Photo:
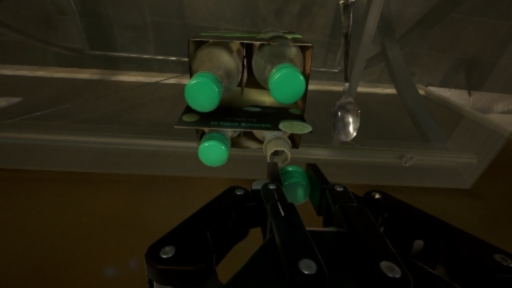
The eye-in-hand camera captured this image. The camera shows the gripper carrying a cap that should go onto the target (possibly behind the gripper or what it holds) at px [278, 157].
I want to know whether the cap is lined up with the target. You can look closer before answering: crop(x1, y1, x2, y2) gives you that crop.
crop(250, 120, 350, 220)
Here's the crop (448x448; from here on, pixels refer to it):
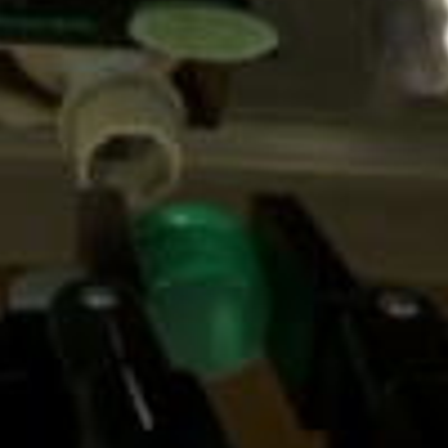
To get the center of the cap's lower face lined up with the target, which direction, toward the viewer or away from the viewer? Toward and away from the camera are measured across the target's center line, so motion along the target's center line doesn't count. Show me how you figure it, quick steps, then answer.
Leading end at (180, 259), target at (129, 169)
Gap along the axis ≈ 21.9 mm
Pushed straight on, it lands at (163, 182)
Its miss has a component of 20.0 px away from the viewer
Scale that way ≈ 4.2 px/mm
Offset = 20.0 / 4.2 = 4.8 mm
Answer: Toward
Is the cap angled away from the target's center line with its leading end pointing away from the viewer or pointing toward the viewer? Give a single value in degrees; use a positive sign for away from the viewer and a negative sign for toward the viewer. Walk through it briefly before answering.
Leading end at (180, 259)
10 mm back along its center line: (188, 300)
If it were straight, that would be at (189, 300)
The difference has a component of 0.7 px away from the viewer
At about 4.46 px/mm, that's 0.7 / 4.46 = 0.2 mm
Its rear end leans asin(0.2 / 10) = 1° that way, so its leading end points toward the viewer
Answer: -1
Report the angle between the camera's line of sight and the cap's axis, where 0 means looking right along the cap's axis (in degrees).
43
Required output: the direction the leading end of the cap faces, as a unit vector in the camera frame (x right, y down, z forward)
[-0.01, -0.55, 0.83]
